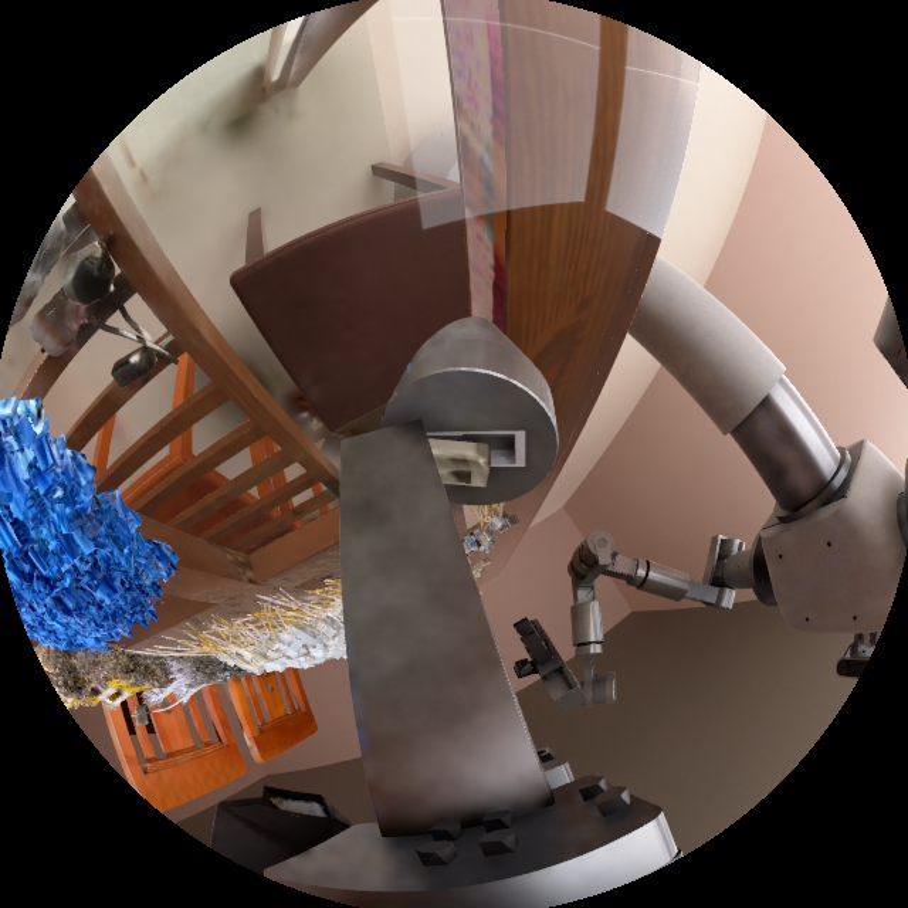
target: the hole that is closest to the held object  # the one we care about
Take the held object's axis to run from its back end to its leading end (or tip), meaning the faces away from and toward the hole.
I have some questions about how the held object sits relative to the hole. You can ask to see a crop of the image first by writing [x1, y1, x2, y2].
[390, 320, 610, 540]
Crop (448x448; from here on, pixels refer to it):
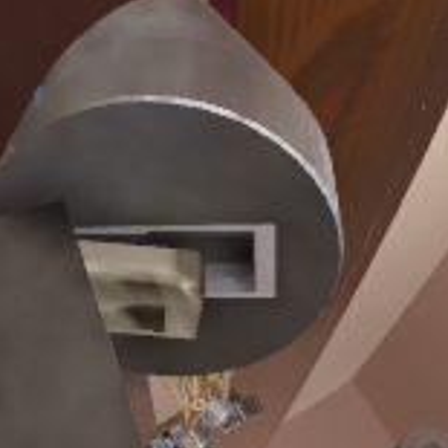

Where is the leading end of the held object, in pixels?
(106, 269)

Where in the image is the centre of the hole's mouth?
(156, 263)

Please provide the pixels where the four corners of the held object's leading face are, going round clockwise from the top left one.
(11, 234), (204, 251), (195, 302), (16, 286)

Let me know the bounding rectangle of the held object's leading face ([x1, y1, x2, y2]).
[11, 234, 204, 302]

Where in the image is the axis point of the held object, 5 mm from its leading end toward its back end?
(103, 294)

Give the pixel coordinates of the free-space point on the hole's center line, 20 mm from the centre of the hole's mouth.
(138, 369)

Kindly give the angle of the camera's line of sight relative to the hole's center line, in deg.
43°

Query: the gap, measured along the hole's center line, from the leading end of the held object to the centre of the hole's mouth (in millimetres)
1.4 mm

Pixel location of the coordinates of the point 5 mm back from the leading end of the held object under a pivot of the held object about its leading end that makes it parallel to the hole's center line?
(100, 293)

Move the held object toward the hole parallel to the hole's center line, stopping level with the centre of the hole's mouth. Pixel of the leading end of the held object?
(108, 263)

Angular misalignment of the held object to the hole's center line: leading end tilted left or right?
left

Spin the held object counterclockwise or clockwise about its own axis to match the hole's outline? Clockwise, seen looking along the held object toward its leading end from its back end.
counterclockwise

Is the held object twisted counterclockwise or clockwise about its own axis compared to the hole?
clockwise

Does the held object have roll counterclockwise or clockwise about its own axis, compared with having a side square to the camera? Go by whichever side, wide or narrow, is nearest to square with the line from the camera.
counterclockwise

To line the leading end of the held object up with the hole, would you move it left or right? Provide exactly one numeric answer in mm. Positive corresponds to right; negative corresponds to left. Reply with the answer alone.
7.1

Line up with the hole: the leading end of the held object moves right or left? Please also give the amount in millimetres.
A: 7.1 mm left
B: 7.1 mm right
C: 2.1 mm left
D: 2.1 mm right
B

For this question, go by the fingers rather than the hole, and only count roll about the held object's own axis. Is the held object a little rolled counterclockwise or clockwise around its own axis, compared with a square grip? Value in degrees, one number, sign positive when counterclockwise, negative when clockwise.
-10
